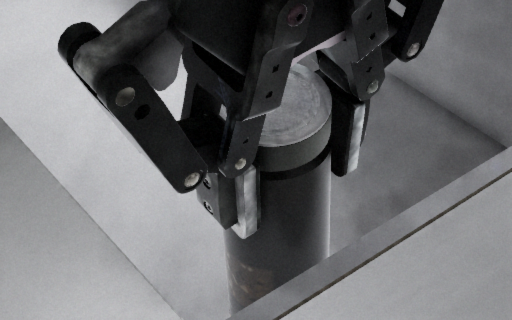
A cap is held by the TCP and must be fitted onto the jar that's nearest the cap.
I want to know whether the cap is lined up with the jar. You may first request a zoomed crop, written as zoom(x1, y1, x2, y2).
zoom(160, 20, 350, 210)
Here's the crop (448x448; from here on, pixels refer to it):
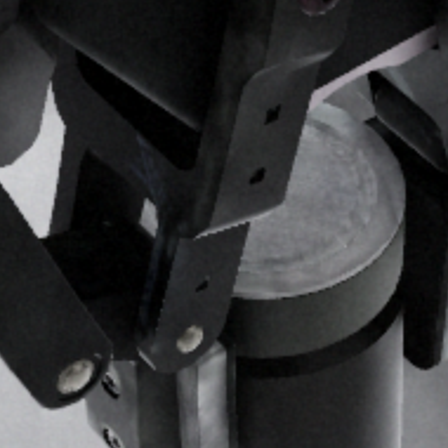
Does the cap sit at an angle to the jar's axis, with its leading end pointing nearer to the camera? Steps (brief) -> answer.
Leading end at (262, 252)
10 mm back along its center line: (261, 202)
If it were straight, that would be at (260, 196)
The difference has a component of 5.4 px nearer to the camera
At about 4.32 px/mm, that's 5.4 / 4.32 = 1.2 mm
Its rear end leans asin(1.2 / 10) = 7° that way, so its leading end points further from the camera
So: No
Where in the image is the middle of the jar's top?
(266, 286)
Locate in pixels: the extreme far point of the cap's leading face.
(259, 155)
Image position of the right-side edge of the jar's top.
(405, 281)
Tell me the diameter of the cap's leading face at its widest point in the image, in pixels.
280 px
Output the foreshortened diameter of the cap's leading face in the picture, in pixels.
201 px
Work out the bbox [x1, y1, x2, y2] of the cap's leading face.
[122, 155, 401, 357]
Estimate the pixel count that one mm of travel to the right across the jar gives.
6.8
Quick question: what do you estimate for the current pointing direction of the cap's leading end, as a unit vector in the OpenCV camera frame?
[0.02, 0.67, 0.74]
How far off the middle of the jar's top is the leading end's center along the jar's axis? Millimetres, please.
6.5 mm
